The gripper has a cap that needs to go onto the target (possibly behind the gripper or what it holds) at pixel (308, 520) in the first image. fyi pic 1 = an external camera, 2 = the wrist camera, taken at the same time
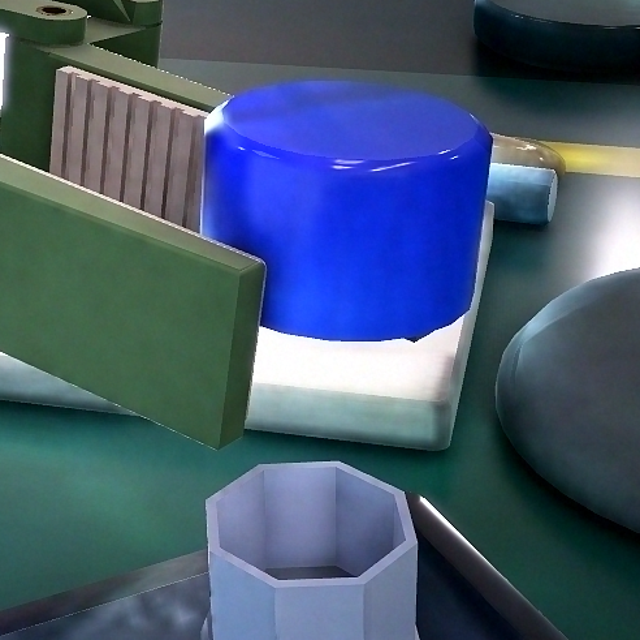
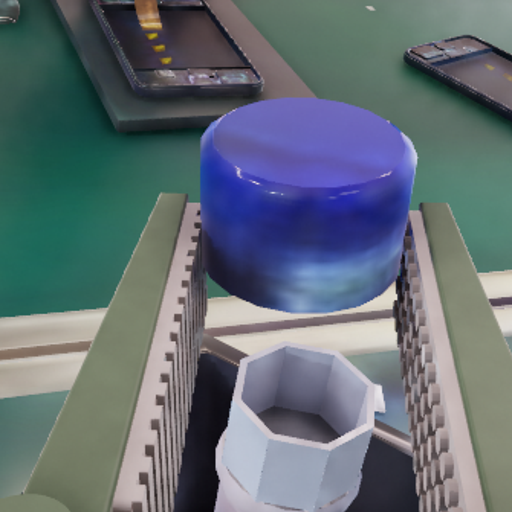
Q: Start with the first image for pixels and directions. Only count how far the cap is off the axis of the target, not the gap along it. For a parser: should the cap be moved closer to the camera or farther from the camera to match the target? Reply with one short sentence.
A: It should be moved closer to the camera.
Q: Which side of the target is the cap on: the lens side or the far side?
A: the far side
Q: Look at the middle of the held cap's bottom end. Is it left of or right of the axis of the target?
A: Right
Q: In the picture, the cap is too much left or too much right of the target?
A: Too much right
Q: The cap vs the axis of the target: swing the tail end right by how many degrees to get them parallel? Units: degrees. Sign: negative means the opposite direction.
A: -4
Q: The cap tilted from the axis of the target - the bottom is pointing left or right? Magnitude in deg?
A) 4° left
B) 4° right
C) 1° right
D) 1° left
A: A
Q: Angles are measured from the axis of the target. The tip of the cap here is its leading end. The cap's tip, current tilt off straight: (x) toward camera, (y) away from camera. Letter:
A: x
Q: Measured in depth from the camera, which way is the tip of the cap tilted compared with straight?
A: Toward the camera
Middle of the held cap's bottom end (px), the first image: x=334, y=281
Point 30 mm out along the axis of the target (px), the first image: x=305, y=324
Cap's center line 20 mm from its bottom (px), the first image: x=346, y=130
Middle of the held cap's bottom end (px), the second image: x=300, y=251
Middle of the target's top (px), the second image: x=305, y=392
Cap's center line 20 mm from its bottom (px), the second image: x=308, y=147
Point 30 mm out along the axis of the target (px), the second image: x=335, y=269
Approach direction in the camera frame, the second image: [-0.15, 0.81, 0.56]
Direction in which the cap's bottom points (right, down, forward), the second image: [-0.05, 0.84, 0.55]
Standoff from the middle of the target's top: 33.0 mm
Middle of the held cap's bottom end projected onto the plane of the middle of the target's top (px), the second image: x=271, y=388
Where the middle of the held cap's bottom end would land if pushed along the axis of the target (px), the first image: x=334, y=495
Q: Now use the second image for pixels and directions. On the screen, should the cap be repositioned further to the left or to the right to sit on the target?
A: It should be repositioned further to the right.
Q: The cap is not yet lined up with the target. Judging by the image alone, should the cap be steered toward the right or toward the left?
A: Toward the right
